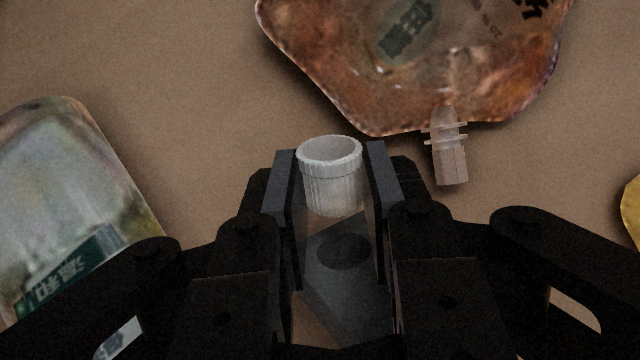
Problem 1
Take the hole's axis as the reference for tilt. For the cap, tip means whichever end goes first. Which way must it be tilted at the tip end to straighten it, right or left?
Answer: right

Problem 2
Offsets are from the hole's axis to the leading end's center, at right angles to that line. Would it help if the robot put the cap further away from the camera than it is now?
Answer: Yes

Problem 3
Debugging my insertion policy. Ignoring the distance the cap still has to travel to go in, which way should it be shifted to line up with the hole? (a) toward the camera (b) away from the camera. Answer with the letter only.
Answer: b

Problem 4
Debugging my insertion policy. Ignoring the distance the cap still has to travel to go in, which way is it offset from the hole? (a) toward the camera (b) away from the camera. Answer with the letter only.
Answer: a
